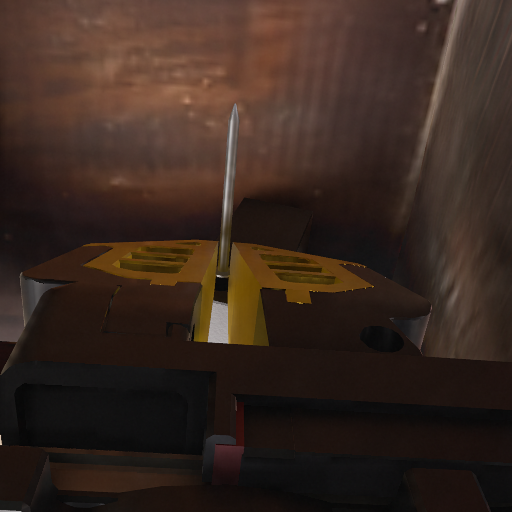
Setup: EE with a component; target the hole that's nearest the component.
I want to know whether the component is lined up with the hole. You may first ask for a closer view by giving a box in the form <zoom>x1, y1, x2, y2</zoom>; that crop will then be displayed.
<zoom>100, 140, 320, 360</zoom>
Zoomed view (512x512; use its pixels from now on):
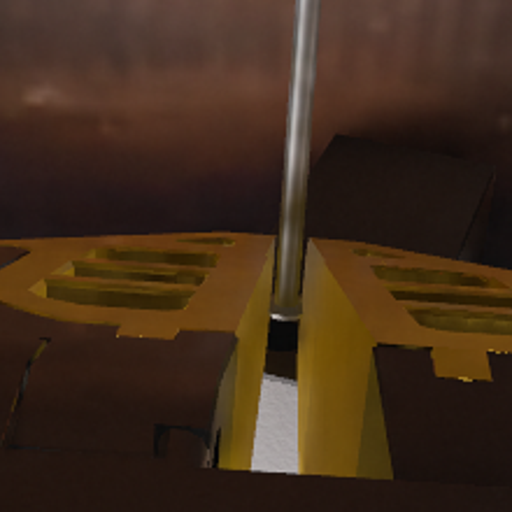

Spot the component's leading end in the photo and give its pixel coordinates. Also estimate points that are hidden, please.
x=285, y=308

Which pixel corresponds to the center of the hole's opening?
x=279, y=335

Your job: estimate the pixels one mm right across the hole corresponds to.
8.9

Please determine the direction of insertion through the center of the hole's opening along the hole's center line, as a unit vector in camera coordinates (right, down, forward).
[-0.09, 0.84, 0.54]

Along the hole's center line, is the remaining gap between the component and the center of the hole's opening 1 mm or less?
no

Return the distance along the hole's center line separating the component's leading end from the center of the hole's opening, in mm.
7.5

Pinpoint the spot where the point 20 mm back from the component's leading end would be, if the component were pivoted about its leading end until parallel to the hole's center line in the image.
x=296, y=143

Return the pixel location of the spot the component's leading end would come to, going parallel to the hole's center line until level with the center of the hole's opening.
x=281, y=365

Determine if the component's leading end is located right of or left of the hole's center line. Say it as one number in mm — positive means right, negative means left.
0.5

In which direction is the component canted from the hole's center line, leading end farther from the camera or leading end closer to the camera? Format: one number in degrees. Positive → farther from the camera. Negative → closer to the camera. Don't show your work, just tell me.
-6

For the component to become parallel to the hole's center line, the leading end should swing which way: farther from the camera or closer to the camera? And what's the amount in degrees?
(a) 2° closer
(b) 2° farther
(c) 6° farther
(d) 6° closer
c

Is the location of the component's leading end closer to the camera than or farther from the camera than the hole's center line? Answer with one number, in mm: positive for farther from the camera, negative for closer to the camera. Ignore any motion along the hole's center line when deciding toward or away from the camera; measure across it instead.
-5.6

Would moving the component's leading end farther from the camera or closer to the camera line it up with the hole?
farther
